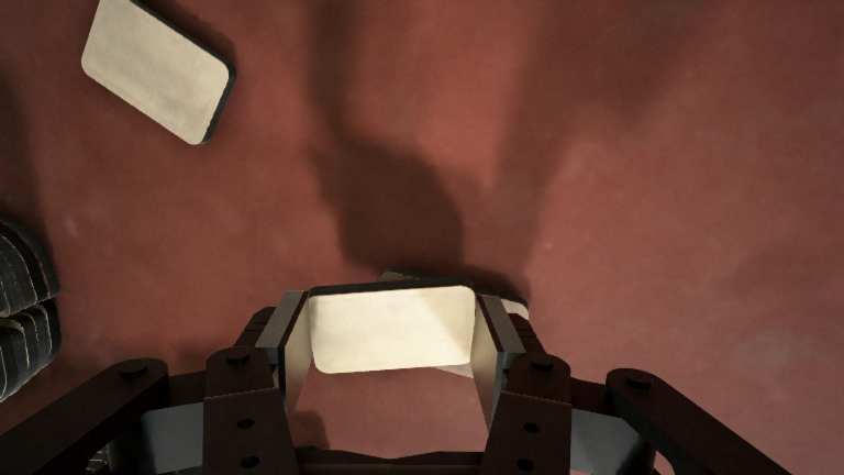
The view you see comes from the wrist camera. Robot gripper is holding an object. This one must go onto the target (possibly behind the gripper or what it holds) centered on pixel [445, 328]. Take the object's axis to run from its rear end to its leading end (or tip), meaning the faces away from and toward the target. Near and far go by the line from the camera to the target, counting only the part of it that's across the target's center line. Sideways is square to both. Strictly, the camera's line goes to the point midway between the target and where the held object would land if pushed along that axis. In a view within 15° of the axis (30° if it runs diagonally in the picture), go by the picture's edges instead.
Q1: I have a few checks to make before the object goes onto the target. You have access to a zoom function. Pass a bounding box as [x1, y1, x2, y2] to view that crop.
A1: [250, 30, 670, 450]
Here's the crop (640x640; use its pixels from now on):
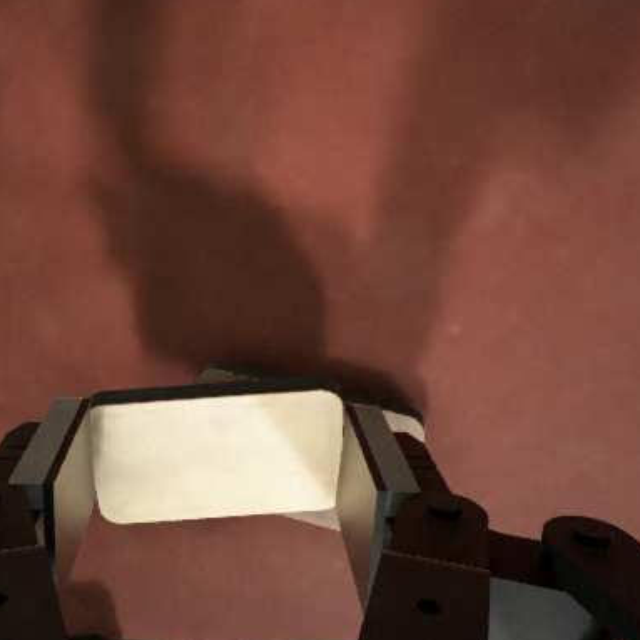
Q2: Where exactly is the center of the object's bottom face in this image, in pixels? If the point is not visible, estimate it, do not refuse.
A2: [217, 444]
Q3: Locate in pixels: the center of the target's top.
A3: [297, 455]
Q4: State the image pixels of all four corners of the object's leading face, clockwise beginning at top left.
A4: [81, 391], [339, 373], [342, 491], [106, 508]
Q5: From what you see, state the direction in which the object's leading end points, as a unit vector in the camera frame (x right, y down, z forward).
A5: [-0.03, -0.50, 0.87]
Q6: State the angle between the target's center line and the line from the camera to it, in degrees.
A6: 27°
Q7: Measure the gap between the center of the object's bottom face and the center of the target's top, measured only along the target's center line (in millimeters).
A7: 11.5 mm
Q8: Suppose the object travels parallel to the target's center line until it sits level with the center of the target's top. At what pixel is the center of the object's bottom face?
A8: [233, 421]
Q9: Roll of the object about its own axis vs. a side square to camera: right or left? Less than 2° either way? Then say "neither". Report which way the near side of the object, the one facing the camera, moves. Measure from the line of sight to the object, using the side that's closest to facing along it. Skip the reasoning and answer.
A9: left
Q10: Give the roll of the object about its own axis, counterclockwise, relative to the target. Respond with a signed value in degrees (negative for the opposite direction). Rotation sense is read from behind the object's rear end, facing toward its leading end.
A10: 12
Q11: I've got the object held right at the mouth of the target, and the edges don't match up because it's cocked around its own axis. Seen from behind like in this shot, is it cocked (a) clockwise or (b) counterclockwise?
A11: b
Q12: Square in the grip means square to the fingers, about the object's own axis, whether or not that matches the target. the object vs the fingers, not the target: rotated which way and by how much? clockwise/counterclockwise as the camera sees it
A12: counterclockwise, 7°
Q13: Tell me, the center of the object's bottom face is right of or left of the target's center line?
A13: left
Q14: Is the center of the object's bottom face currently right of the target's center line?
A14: no
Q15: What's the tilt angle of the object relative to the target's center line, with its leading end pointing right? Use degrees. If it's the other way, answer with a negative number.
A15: -20
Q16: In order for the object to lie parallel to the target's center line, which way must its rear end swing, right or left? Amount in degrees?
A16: left, 20°
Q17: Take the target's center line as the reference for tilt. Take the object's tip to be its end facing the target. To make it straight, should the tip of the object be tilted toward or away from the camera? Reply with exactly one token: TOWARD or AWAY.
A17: AWAY
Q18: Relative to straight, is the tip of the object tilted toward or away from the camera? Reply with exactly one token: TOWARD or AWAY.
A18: TOWARD
